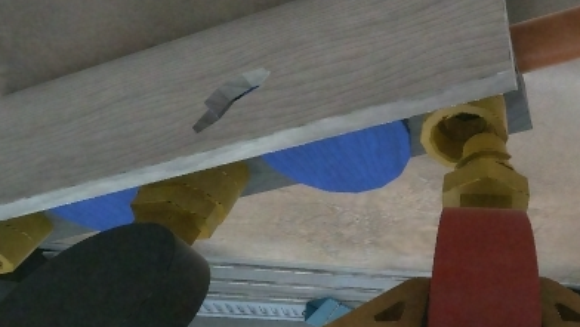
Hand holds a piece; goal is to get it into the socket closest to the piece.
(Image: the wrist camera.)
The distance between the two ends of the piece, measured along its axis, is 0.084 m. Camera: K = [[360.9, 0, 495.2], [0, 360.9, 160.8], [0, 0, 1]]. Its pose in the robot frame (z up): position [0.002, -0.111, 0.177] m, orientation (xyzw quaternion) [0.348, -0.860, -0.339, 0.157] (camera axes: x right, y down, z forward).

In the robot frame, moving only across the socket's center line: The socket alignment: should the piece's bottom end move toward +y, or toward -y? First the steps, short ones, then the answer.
Move to the right ≈ -7.2 mm, along [-0.74, -0.67, 0.00]
Move away from the viewer ≈ -2.8 mm, along [-0.67, 0.74, 0.00]
y: -7.2 × -0.67 + -2.8 × 0.74 = 2.8 mm
Answer: +y
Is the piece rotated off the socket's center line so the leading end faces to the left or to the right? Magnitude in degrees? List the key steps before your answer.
Leading end at x=485, y=148
50 mm back along its center line: x=484, y=277
If it were straight, that would be at x=487, y=284
The difference has a component of 3.7 px to the left
At about 4.14 px/mm, that's 3.7 / 4.14 = 0.9 mm
Its rear end leans asin(0.9 / 50) = 1° that way, so its leading end points to the right
Answer: Right, 1 deg
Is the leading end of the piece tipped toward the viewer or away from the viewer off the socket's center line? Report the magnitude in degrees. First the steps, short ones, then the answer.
If it were straight, the piece would be seen about 42° from end-on
It's seen about 38° from end-on
Its rear end leans 42 - 38 = 4° toward the viewer, so its leading end points away from the viewer
Answer: Away, 4 deg
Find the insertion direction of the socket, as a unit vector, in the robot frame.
[0.00, 0.00, -1.00]
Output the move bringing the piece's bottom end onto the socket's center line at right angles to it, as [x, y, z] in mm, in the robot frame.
[7.3, 2.7, 0.0]
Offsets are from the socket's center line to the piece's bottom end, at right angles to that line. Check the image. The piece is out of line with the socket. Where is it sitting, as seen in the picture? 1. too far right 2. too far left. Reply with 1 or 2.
1
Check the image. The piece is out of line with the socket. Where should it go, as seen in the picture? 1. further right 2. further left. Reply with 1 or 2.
2
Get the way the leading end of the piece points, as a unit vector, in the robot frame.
[-0.05, 0.03, -1.00]
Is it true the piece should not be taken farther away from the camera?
Yes
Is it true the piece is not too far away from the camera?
No
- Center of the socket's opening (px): x=464, y=139
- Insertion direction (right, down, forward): [-0.03, -0.69, 0.72]
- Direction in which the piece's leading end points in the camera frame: [-0.02, -0.65, 0.76]
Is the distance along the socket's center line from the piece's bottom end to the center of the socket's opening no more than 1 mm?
Yes
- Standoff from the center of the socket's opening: 0.8 mm
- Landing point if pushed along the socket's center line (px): x=485, y=146
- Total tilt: 3 deg
